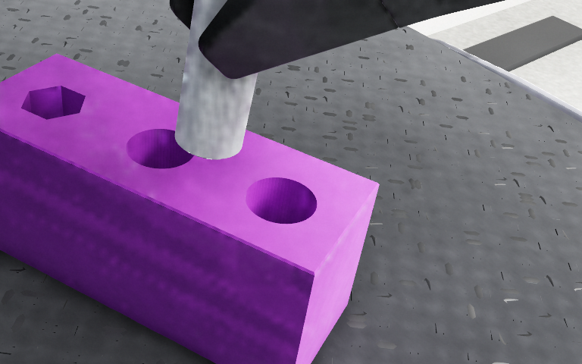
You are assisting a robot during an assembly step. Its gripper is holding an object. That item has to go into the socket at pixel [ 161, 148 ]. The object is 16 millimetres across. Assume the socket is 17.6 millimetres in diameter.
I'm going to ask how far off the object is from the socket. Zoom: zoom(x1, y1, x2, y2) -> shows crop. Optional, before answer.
zoom(80, 60, 340, 320)
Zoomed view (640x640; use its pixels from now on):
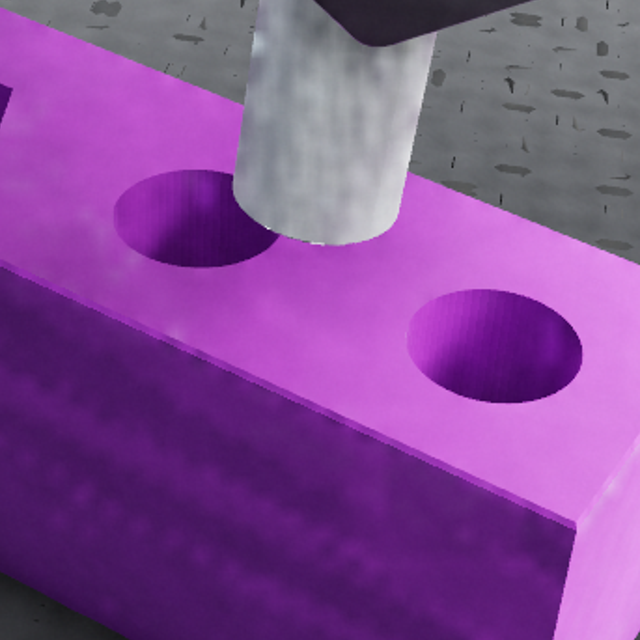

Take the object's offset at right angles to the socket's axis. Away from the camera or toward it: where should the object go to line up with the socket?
Away from it

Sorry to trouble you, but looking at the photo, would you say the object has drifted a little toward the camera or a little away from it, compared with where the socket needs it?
toward

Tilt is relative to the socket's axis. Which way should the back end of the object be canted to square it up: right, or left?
It should be canted left.

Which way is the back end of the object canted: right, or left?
It's canted right.

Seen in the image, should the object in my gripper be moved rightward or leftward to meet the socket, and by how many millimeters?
Leftward, 11 mm
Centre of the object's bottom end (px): (315, 200)
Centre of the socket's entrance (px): (198, 216)
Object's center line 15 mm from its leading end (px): (340, 63)
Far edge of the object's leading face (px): (315, 156)
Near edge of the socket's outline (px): (194, 267)
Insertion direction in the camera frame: [-0.13, 0.78, 0.61]
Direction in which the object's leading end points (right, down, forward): [-0.22, 0.80, 0.56]
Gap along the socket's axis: 11 mm
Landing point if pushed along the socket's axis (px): (309, 287)
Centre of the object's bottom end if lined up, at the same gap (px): (200, 129)
